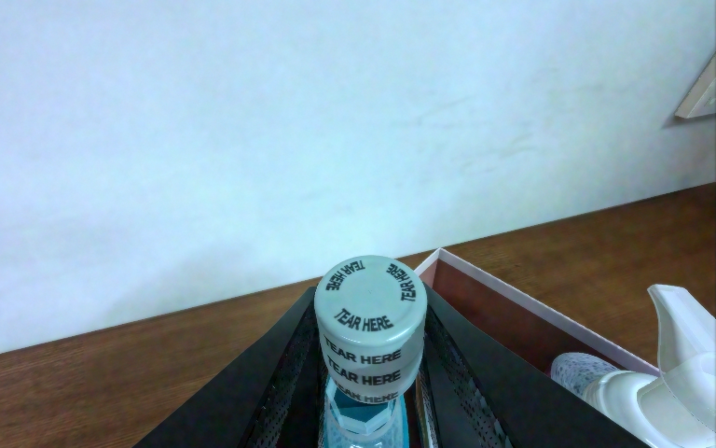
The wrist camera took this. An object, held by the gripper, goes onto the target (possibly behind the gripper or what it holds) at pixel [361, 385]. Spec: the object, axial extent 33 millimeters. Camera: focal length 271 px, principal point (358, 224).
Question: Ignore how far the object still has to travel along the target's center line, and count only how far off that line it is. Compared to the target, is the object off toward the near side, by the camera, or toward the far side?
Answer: Toward the far side, 3 mm.
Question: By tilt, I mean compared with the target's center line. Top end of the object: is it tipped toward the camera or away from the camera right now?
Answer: away
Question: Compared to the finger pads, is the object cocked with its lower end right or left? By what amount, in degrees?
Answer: 0°
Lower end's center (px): (372, 353)
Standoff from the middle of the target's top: 18 mm
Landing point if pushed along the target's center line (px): (373, 375)
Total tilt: 4°
